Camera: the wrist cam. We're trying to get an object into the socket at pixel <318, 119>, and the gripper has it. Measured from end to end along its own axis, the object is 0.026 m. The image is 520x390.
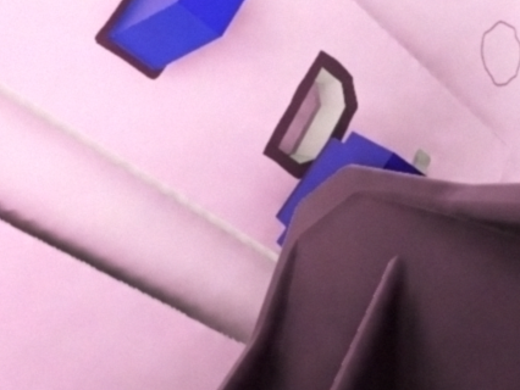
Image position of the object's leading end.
(320, 187)
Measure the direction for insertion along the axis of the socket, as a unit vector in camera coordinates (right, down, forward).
[-0.67, 0.02, 0.74]
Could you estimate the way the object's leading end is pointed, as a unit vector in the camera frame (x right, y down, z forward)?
[-0.43, -0.10, 0.90]
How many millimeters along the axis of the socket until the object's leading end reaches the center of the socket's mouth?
10.6 mm
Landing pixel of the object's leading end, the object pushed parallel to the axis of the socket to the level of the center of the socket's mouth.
(286, 180)
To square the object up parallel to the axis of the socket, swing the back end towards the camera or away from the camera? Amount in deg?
15° away
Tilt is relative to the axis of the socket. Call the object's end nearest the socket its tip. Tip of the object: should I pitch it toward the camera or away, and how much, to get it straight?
Toward, 15°
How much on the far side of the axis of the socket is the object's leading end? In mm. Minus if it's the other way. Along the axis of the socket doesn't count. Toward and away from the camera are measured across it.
-5.2
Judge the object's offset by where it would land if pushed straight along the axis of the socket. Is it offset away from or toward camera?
Toward
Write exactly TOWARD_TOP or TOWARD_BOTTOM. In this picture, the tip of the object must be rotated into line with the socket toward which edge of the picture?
TOWARD_BOTTOM
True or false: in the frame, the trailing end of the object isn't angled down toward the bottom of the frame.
False
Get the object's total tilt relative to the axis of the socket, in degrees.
18
